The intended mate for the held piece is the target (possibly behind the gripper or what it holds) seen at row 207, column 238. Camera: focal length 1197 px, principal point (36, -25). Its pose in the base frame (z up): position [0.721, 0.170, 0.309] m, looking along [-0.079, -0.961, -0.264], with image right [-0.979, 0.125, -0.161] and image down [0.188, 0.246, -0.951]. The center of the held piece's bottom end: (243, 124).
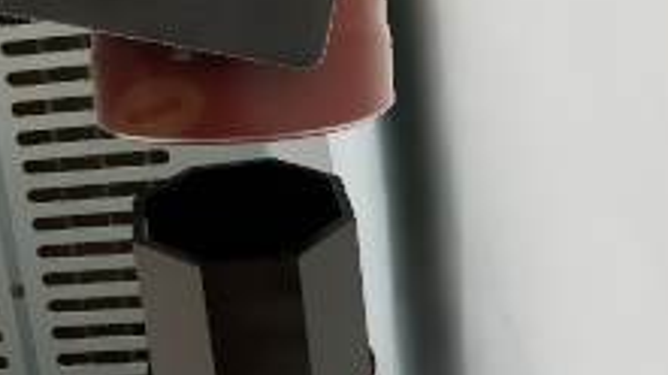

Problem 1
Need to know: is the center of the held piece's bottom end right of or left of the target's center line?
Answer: Right
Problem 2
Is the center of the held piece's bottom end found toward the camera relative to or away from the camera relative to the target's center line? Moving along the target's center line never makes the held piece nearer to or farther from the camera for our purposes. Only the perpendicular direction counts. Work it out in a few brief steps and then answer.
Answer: Leading end at (243, 124), target at (238, 207)
Gap along the axis ≈ 13.0 mm
Pushed straight on, it lands at (256, 230)
Its miss has a component of 24.5 px toward the camera
Scale that way ≈ 4.21 px/mm
Offset = 24.5 / 4.21 = 5.8 mm
Answer: Toward
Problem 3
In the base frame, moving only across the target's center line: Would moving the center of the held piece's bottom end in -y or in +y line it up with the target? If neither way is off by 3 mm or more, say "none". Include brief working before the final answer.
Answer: Move right ≈ -1.7 mm, along [-0.97, 0.23, 0.00]
Move away from the camera ≈ 5.8 mm, along [-0.23, -0.97, 0.00]
y: -1.7 × 0.23 + 5.8 × -0.97 = -6.0 mm
Answer: -y
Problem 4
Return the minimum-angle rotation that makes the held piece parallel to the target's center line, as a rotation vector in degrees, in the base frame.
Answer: [-15, 6, 0]
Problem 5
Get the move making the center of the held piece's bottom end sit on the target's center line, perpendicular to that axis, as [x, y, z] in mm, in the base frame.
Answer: [0.3, -6.1, 0.0]
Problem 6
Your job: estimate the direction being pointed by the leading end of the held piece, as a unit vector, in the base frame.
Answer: [0.10, 0.25, -0.96]
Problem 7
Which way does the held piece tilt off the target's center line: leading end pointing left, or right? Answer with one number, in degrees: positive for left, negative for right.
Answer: 2
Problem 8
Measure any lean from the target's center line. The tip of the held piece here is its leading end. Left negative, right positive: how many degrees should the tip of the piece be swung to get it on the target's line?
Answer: 2°
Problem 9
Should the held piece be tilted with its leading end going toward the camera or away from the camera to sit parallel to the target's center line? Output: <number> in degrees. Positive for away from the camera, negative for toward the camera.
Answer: 16
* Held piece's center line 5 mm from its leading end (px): (239, 78)
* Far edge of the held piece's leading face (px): (238, 105)
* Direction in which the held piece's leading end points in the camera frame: [0.09, 1.00, 0.00]
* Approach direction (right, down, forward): [0.16, 0.95, 0.26]
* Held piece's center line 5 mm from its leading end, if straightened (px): (237, 81)
